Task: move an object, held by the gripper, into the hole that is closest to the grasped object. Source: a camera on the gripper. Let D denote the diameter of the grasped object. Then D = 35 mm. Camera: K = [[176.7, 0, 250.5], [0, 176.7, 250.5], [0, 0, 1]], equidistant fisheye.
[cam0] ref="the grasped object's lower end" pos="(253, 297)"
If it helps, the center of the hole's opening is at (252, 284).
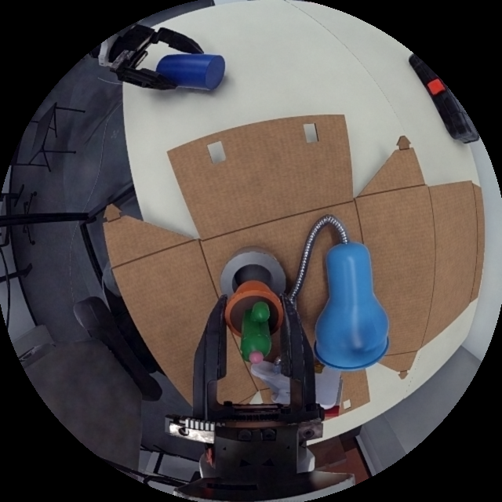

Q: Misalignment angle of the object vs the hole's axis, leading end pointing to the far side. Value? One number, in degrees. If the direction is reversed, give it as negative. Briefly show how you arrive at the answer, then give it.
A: If it were straight, the object would be seen about 24° from end-on
It's seen about 25° from end-on
Its back end leans 25 - 24 = 1° to the far side, so its leading end points to the near side
So: -1
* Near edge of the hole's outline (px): (252, 264)
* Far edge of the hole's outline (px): (253, 303)
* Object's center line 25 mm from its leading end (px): (254, 314)
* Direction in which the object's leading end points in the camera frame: [-0.01, -0.17, 0.99]
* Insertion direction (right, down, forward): [0.00, -0.15, 0.99]
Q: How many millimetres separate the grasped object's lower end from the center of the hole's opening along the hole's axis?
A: Can't tell exactly at this size: probably 11 to 27 mm. A closer look would settle it.
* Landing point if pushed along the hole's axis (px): (253, 286)
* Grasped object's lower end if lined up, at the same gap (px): (253, 295)
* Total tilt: 1°
